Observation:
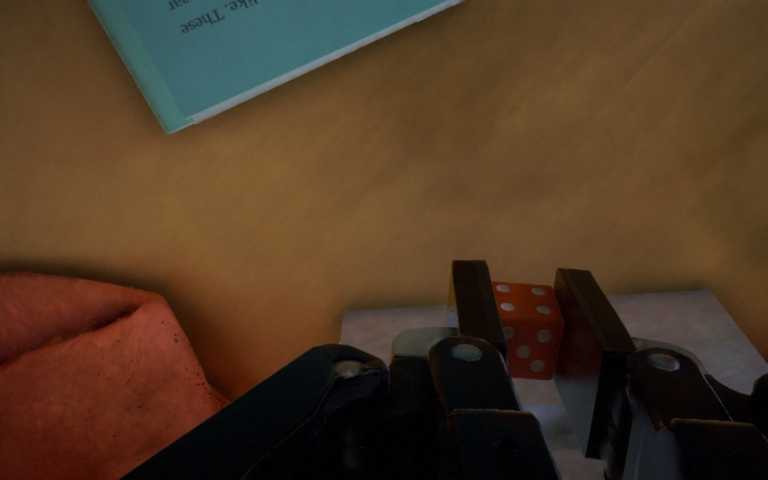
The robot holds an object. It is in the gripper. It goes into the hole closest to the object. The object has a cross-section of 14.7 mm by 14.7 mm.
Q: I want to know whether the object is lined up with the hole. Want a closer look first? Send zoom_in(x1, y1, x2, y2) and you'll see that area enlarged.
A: zoom_in(370, 180, 670, 480)
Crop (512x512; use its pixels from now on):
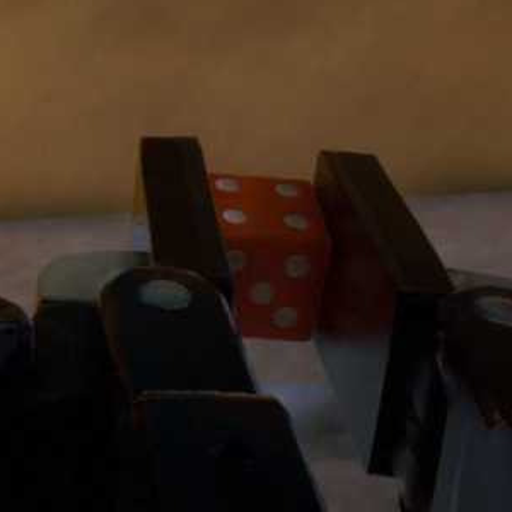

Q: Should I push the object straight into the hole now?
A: No. Swing the object's back end 9° left, pivoting on its leading end. Shift the object 8.3 mm right. Then guide it straight in.

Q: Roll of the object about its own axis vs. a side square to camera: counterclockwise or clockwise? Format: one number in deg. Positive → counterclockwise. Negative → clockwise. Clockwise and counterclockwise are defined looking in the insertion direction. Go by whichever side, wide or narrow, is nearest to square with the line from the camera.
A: 13

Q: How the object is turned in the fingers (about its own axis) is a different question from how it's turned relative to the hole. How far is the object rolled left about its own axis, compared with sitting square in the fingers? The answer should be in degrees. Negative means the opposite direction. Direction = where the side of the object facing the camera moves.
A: 0

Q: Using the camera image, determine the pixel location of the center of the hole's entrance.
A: (310, 420)

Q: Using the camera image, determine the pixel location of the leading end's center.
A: (243, 305)

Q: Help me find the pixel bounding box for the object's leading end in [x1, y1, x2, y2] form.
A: [179, 267, 312, 346]

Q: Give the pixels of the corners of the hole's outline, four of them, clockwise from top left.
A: (237, 386), (360, 379), (389, 458), (255, 465)

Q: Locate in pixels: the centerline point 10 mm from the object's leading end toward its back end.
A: (256, 237)

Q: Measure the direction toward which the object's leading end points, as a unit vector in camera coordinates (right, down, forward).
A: [-0.08, 0.89, 0.45]

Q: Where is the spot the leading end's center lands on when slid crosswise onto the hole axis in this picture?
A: (311, 309)

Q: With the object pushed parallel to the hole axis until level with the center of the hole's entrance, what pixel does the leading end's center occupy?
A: (244, 416)

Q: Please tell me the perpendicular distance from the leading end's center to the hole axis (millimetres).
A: 8.3 mm
